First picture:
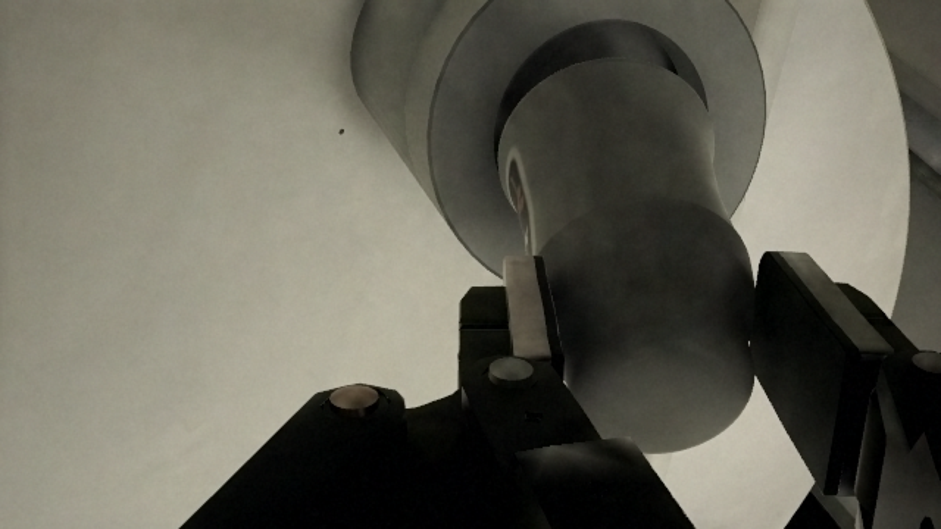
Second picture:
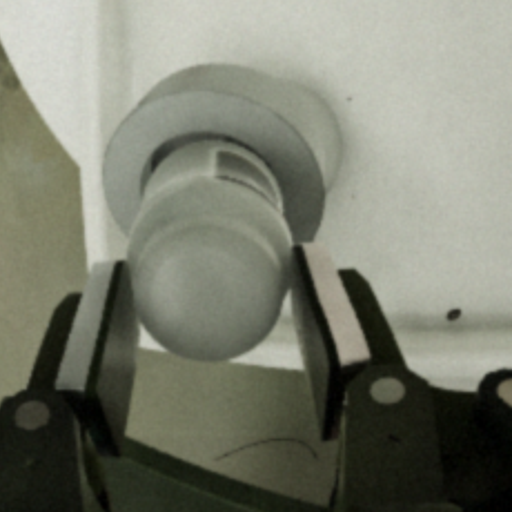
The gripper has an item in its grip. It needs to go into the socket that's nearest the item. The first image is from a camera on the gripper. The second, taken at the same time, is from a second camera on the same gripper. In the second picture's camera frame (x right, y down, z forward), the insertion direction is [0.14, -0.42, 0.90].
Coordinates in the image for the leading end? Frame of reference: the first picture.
(604, 152)
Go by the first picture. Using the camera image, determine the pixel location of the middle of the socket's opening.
(603, 135)
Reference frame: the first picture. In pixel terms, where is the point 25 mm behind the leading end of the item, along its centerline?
(622, 225)
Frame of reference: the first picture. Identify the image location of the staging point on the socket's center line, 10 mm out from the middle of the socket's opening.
(620, 145)
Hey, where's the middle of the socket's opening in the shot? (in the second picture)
(209, 197)
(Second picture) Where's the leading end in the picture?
(212, 209)
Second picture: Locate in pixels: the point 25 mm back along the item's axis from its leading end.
(211, 232)
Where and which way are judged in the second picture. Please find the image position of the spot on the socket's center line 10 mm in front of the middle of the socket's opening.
(202, 214)
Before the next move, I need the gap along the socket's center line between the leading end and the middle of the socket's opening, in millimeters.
9.2
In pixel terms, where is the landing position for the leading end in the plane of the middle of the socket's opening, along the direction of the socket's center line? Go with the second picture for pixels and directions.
(217, 194)
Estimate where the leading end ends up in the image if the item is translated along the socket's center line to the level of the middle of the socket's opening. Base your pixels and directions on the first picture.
(589, 142)
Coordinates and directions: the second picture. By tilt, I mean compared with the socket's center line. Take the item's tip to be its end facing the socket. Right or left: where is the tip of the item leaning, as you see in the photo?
left
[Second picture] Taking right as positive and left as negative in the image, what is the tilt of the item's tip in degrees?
-4°
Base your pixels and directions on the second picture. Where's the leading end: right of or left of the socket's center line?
right
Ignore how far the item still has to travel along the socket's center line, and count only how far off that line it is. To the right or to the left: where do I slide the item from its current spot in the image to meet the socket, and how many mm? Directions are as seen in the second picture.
To the left, 2.4 mm
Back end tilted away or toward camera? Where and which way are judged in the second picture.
toward
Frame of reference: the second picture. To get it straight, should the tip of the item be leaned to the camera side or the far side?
Lean it 21° to the camera side.
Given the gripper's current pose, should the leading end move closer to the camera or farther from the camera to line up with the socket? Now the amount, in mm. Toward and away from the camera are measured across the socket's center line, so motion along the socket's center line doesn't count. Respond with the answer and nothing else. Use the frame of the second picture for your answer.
2.5 mm farther
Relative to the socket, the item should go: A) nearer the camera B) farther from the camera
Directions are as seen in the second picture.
B
